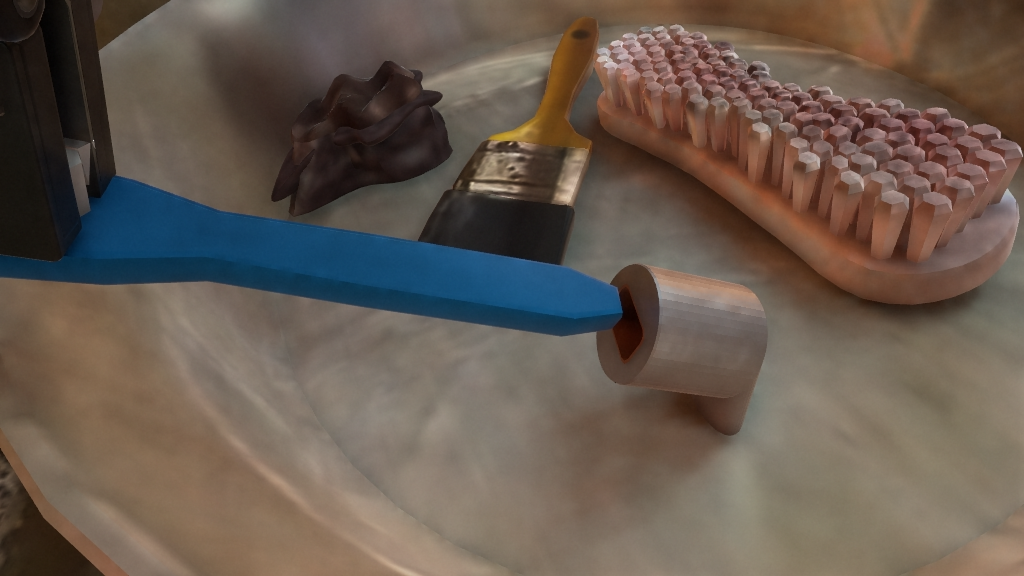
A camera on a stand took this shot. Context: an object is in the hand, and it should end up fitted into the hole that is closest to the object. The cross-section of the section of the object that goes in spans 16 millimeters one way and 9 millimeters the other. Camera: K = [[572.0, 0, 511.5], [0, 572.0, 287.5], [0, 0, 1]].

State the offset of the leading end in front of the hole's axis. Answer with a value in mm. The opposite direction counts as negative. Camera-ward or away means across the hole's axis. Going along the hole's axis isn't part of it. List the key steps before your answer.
Leading end at (614, 309), hole at (624, 323)
Gap along the axis ≈ 4.6 mm
Pushed straight in, it lands at (630, 312)
Its miss has a component of 3.9 px toward the viewer
Scale that way ≈ 2.07 px/mm
Offset = 3.9 / 2.07 = 1.9 mm
So: +1.9

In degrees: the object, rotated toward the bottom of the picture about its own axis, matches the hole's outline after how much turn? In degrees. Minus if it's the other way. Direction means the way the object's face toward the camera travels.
-8

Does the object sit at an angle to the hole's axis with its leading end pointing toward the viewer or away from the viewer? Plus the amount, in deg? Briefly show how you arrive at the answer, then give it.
If it were straight, the object would be seen about 62° from end-on
It's seen about 62° from end-on
Its back end leans 62 - 62 = 0°
So: 0°

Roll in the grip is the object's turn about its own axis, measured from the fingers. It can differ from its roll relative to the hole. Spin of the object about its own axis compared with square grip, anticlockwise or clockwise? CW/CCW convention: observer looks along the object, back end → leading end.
Clockwise

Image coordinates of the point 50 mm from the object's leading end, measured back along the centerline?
(407, 276)

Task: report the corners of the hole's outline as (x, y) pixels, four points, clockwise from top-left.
(626, 282), (645, 336), (623, 364), (607, 310)

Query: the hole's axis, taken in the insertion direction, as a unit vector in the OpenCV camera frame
[0.94, 0.17, 0.31]

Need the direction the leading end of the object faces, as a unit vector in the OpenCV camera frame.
[0.94, 0.15, 0.30]

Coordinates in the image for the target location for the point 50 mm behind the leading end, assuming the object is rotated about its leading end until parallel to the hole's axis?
(408, 272)
